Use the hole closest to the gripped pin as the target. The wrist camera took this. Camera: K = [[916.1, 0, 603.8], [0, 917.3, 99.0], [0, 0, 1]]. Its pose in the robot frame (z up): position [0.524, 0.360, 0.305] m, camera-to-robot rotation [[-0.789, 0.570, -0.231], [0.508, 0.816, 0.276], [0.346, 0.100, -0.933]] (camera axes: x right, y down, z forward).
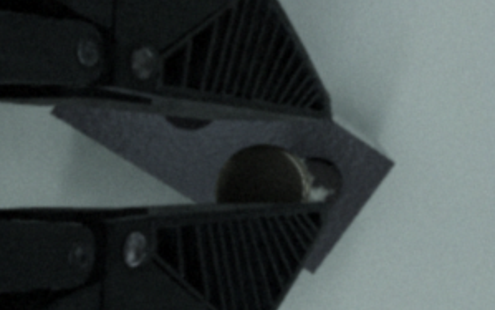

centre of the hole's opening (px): [315, 183]
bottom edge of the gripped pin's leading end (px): [315, 212]
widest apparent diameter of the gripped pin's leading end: 53 px
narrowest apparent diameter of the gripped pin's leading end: 51 px
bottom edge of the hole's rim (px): [316, 209]
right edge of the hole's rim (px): [342, 181]
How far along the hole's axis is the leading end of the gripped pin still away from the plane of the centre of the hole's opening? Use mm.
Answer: Hard to tell from nearly end-on: about 0 to 13 mm. A look from the side would settle it.
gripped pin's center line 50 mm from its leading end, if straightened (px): [327, 230]
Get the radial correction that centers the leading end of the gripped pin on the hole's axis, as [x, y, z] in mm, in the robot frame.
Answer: [0.0, 0.0, 0.0]
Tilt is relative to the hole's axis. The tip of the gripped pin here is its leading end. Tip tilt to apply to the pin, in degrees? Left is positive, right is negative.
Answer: +12°
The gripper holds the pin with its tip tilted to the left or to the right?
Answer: The tip is tilted to the right.
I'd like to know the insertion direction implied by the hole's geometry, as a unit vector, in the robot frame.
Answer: [0.00, 0.00, -1.00]
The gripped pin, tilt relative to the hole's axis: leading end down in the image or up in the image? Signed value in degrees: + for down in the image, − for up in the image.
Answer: 11
